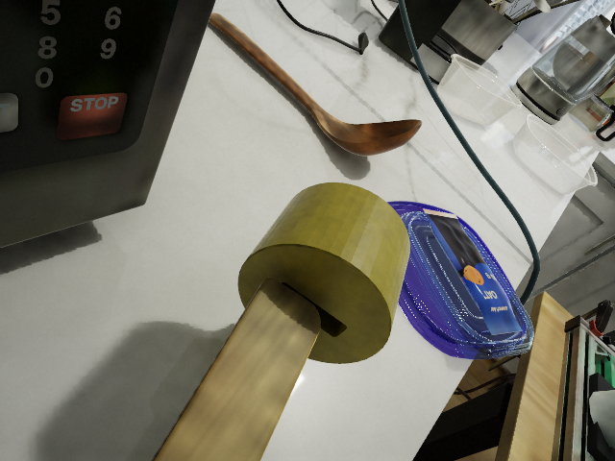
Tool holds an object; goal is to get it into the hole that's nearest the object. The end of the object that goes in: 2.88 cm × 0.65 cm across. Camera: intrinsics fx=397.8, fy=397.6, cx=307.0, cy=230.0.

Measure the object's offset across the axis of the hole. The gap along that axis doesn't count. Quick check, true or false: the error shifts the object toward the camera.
True

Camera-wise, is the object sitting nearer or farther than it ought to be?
nearer

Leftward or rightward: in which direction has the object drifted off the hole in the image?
Leftward

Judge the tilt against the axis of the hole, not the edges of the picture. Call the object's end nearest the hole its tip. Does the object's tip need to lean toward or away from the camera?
It needs to lean toward the camera.

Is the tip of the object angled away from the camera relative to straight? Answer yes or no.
yes

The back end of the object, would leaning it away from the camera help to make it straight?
Yes
